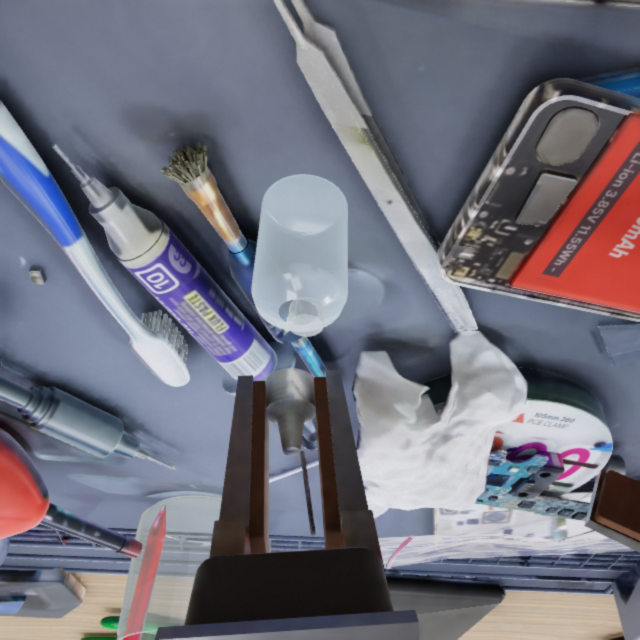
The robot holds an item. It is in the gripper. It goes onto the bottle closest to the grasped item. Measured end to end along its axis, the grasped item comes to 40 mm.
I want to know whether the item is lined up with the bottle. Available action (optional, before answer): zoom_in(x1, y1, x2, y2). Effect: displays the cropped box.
zoom_in(170, 310, 400, 540)
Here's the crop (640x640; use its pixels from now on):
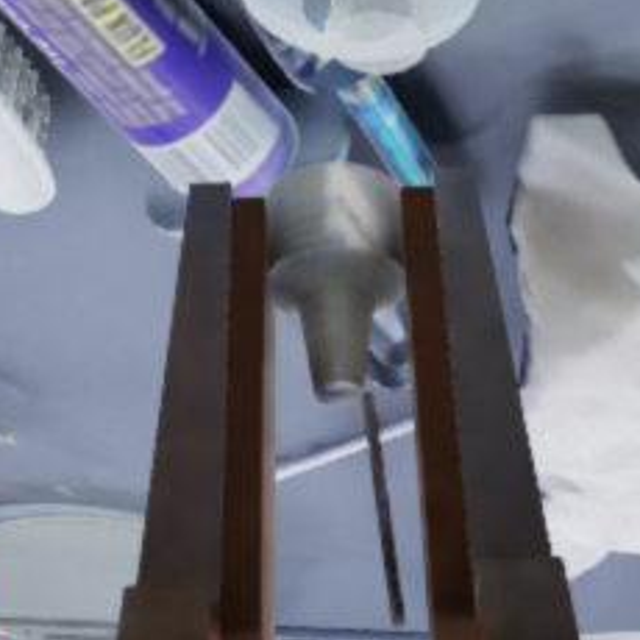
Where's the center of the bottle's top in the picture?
(378, 44)
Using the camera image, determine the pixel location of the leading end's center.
(335, 203)
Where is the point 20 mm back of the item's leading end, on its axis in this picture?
(338, 395)
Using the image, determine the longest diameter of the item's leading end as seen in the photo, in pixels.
139
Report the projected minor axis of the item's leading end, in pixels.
80
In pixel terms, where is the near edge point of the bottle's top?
(379, 11)
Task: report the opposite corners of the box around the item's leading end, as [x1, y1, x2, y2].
[265, 161, 404, 242]
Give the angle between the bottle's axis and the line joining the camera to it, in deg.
50.6
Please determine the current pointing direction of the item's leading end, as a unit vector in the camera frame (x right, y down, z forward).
[-0.04, -0.76, 0.64]
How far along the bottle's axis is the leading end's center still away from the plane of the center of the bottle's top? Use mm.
18 mm
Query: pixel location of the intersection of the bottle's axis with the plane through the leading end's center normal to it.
(372, 193)
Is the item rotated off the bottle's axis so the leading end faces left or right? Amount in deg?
3.3° left
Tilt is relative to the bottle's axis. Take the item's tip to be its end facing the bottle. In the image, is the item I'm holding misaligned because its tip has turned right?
No
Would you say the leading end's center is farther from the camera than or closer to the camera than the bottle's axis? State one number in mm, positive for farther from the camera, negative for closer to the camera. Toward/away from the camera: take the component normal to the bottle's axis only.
2
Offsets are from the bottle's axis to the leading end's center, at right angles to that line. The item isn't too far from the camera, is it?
Yes, it is.
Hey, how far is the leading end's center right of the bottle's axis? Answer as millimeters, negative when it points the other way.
-3
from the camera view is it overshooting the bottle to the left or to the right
to the left
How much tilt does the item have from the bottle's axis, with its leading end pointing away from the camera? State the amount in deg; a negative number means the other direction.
0.4
